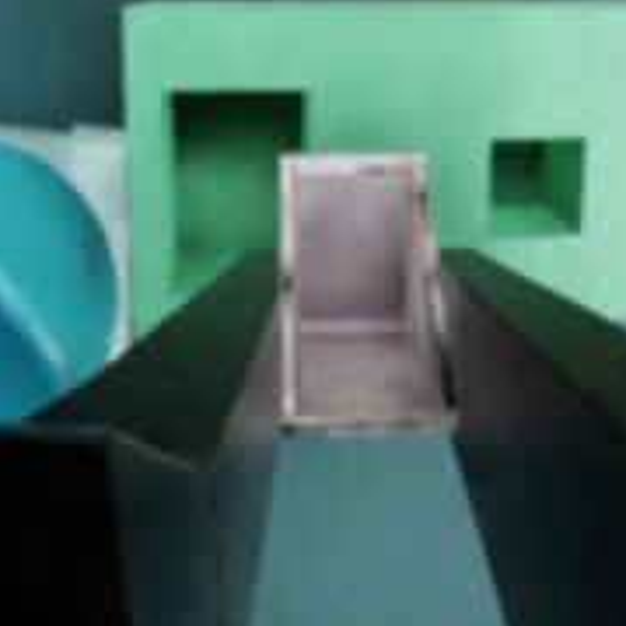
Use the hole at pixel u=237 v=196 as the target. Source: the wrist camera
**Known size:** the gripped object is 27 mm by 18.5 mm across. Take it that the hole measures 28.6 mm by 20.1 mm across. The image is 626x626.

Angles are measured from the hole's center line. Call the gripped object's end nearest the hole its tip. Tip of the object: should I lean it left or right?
Left.
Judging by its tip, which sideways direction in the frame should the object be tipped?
Left
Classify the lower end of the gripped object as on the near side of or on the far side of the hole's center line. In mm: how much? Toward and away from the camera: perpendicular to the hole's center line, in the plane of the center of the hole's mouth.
9.8 mm to the far side
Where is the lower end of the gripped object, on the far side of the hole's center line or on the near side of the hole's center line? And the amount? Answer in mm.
9.8 mm to the far side
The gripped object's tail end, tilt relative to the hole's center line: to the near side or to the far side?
near side
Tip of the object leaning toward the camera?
No
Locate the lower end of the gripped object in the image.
(350, 251)
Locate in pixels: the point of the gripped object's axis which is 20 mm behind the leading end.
(363, 292)
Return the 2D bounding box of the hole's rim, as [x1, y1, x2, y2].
[160, 89, 312, 296]
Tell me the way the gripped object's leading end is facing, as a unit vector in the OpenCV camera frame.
[0.01, -0.04, 1.00]
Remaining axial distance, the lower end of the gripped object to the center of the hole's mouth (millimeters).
Unclear from nearly end-on: roughly 0 to 10 mm. A side view would help.
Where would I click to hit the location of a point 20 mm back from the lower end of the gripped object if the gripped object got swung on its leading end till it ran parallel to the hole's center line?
(370, 302)
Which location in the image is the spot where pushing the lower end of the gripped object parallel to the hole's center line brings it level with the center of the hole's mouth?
(347, 243)
